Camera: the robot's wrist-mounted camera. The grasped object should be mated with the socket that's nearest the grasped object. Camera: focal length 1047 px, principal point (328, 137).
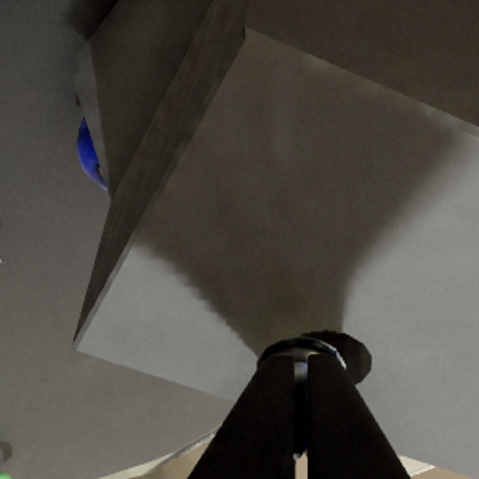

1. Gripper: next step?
Shift the grasped object 2.7 mm right and 3.3 mm away from the camera. Then guide it straight in.

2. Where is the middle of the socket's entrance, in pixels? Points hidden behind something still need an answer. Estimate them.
(325, 362)

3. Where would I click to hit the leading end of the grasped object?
(301, 359)

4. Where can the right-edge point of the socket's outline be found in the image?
(372, 363)

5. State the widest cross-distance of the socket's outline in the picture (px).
94

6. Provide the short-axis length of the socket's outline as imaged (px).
60

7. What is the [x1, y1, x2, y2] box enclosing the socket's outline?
[278, 330, 371, 391]

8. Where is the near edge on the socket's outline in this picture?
(326, 330)

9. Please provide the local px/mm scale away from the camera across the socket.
5.5

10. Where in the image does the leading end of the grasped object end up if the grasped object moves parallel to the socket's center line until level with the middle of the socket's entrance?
(302, 342)
